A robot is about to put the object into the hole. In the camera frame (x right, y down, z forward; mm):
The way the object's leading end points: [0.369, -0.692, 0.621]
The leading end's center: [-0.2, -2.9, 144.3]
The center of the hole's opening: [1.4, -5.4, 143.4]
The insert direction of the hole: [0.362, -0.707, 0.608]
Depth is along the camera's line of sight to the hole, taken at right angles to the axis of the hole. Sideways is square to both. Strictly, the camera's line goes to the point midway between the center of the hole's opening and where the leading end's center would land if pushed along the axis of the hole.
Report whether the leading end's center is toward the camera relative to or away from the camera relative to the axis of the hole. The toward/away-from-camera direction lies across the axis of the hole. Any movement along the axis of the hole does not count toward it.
Away
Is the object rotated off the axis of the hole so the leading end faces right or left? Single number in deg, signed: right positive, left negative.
0.7
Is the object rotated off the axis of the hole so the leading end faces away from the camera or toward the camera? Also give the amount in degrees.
Away, 0.9 degrees
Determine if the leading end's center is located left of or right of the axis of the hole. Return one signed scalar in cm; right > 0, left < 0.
-0.02
